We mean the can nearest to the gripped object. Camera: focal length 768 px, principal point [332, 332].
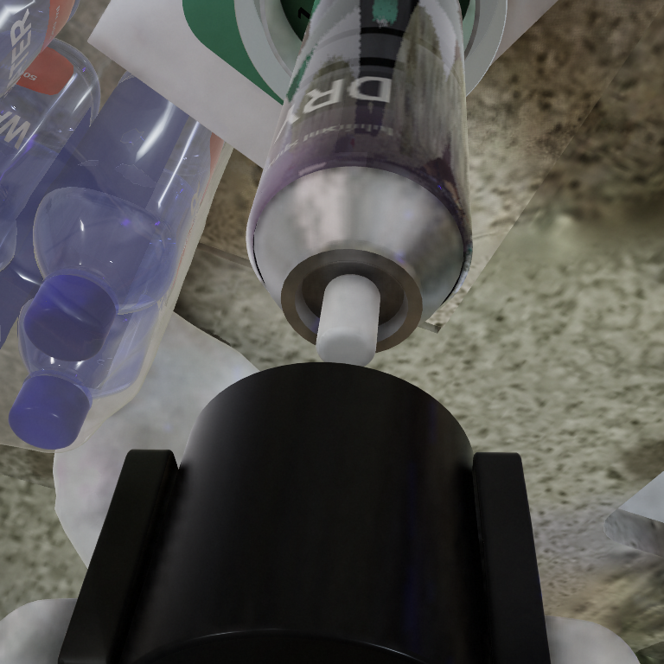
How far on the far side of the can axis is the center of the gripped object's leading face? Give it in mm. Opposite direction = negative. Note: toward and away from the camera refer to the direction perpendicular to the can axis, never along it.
5.0

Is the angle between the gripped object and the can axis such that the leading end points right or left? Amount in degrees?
1 degree left

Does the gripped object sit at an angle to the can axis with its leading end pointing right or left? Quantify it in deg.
1 degree left

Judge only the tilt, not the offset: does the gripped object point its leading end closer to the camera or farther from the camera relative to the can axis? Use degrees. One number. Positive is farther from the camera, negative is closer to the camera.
7

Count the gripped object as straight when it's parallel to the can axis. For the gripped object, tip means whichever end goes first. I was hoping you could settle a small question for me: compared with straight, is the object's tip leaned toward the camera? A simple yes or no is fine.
No
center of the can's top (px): [344, 352]
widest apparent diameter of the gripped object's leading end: 289 px
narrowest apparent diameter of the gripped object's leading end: 199 px
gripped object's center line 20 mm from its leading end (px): [320, 567]
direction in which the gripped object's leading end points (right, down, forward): [0.07, -0.60, 0.80]
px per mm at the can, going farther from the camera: 3.5
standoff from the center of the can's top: 25.3 mm
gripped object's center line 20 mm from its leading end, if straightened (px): [316, 575]
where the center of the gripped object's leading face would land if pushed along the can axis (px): [342, 369]
